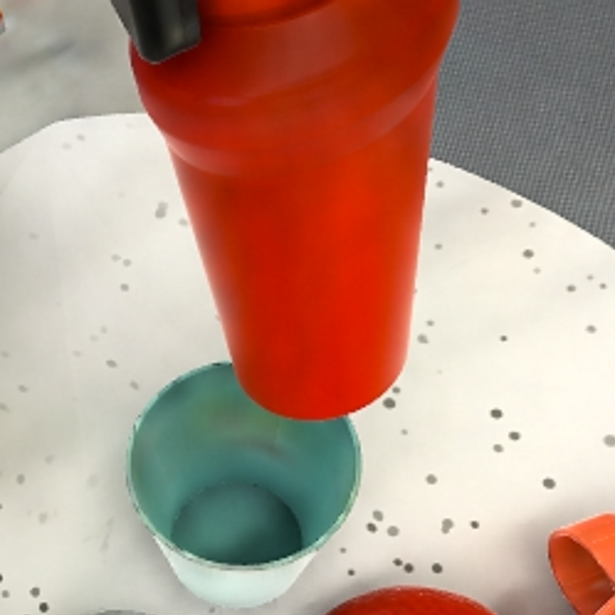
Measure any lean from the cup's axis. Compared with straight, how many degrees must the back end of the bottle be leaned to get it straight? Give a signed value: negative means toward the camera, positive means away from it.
-6°

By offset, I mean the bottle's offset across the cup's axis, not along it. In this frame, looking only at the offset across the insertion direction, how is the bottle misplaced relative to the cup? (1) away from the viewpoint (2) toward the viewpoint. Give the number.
1

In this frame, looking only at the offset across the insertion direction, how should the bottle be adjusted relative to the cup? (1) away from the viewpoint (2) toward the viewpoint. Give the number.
2

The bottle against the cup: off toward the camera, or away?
away

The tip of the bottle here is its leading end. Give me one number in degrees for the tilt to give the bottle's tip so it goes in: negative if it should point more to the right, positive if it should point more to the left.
+9°

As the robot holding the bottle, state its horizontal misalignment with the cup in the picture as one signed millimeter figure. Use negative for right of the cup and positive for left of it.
-12.2 mm

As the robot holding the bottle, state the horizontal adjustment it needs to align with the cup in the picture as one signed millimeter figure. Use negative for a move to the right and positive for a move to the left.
+12.2 mm

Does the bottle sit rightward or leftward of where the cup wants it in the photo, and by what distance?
Rightward, 12.2 mm
